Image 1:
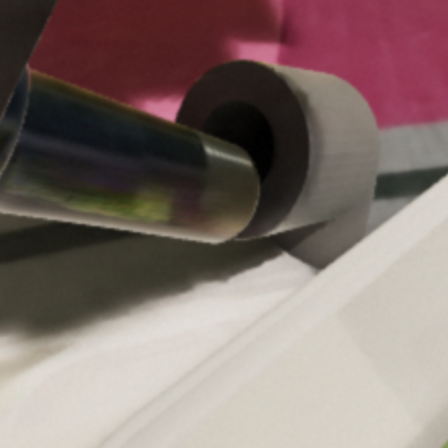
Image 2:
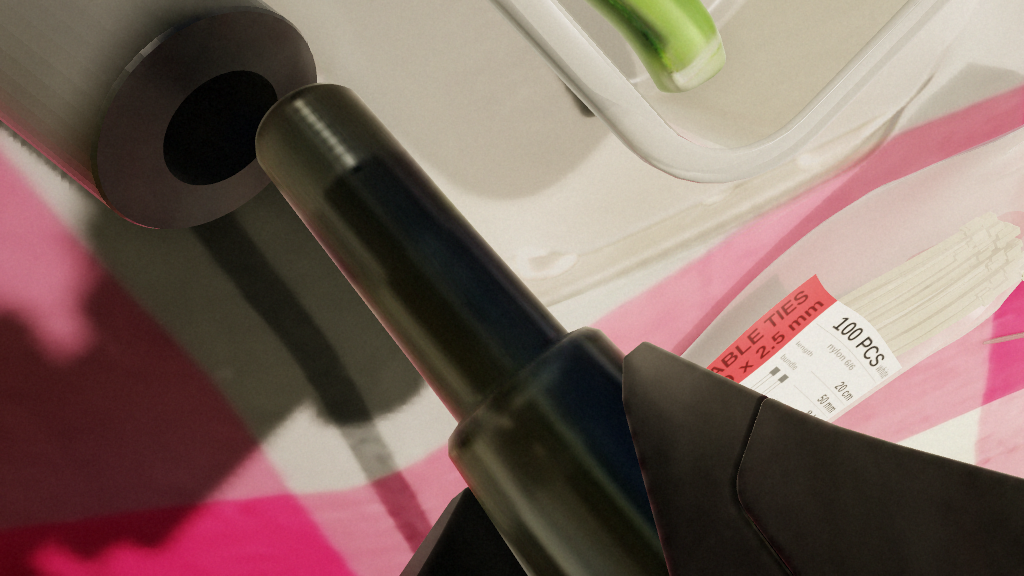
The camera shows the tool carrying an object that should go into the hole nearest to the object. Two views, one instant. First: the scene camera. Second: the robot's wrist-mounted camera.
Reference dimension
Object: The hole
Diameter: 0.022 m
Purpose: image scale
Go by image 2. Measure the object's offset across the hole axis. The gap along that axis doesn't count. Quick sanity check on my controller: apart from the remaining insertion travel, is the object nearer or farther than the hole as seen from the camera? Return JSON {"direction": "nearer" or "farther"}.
{"direction": "farther"}
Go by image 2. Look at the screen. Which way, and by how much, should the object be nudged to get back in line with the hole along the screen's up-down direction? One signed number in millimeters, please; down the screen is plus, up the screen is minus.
+9.0 mm
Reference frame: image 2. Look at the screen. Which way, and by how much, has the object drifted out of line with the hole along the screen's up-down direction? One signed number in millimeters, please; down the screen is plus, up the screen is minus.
-9.0 mm
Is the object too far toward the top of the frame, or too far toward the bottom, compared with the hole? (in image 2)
Too far toward the top
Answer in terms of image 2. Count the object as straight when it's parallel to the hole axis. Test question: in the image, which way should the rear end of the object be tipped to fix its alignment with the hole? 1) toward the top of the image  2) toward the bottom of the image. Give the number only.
1
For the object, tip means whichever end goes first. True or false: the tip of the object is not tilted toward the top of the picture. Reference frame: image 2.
False
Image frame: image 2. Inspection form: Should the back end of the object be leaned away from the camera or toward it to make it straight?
The back end should be leaned 8.3° away from the camera.
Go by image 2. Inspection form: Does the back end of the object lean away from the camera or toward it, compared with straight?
The back end leans 8.3° toward the camera.
